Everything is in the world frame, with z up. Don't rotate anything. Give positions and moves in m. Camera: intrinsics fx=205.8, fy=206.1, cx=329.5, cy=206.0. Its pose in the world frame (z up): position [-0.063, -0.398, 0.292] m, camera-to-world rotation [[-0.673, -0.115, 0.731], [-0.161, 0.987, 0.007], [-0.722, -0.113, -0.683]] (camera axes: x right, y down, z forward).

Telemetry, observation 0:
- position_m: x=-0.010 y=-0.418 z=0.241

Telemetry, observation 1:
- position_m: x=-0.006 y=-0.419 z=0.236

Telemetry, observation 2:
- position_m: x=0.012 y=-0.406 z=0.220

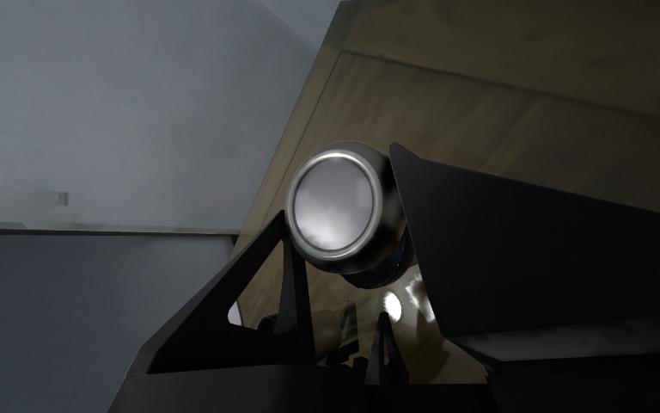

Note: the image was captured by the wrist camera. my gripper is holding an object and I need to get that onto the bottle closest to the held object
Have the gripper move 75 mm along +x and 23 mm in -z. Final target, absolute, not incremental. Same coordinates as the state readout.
x=0.087 y=-0.406 z=0.197

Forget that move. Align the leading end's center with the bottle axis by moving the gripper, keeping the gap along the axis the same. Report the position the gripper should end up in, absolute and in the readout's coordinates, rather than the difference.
x=0.017 y=-0.390 z=0.220

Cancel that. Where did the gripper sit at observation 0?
x=-0.010 y=-0.418 z=0.241
